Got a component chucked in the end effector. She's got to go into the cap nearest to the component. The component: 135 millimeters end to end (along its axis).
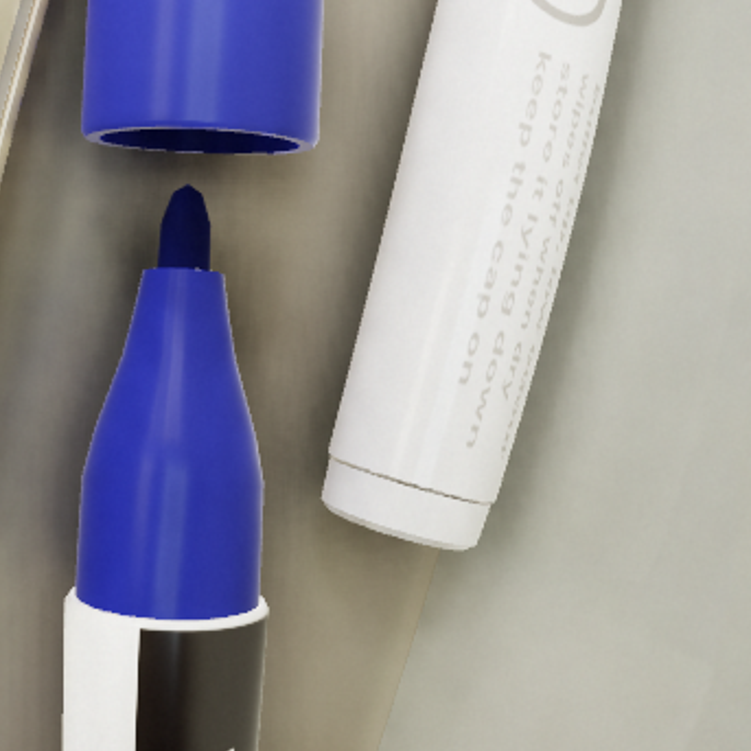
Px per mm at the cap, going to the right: 13.2
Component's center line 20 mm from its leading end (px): [175, 424]
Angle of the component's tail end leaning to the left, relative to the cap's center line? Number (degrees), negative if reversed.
0
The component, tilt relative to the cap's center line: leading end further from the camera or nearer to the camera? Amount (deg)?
Further, 7°
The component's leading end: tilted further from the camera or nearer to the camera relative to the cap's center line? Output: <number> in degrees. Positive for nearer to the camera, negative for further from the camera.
-7
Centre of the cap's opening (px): [199, 140]
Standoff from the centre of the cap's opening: 3.1 mm
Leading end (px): [188, 183]
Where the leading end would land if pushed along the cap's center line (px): [189, 147]
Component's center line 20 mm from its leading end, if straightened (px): [178, 420]
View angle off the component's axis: 79°
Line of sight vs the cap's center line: 84°
